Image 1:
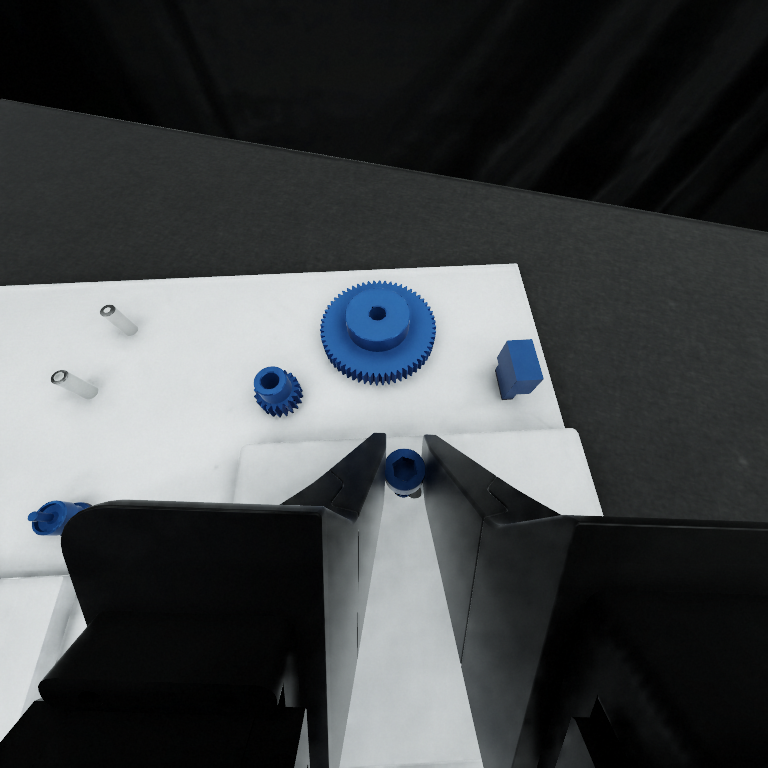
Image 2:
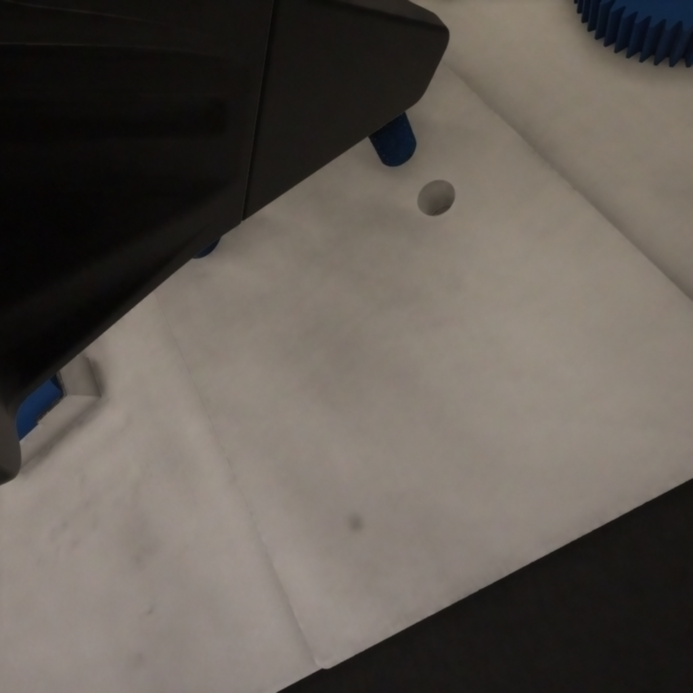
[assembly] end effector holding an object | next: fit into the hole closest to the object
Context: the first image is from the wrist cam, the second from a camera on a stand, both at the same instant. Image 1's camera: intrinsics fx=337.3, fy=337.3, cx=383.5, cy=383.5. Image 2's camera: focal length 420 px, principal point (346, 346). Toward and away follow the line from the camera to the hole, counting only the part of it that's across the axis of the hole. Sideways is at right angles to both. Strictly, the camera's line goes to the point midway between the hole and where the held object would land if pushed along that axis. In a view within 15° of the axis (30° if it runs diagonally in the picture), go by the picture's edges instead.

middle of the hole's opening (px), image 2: (435, 197)

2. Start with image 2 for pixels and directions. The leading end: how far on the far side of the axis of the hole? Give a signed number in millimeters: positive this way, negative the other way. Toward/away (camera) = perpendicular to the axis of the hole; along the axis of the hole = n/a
4.9
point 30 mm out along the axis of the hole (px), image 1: (420, 473)
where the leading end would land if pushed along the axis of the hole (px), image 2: (417, 187)
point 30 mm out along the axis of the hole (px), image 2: (398, 115)
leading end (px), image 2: (397, 149)
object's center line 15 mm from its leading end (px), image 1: (403, 477)
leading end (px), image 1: (403, 486)

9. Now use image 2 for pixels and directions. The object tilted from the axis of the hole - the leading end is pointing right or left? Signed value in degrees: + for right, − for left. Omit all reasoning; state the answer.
-2
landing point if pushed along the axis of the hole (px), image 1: (401, 492)
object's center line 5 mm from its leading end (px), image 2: (390, 133)
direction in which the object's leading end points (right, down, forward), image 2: [0.39, 0.19, 0.90]
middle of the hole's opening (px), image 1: (413, 487)

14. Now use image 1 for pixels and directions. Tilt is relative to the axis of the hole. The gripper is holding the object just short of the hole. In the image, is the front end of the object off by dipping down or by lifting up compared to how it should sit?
down

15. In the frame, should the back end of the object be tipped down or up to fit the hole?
down
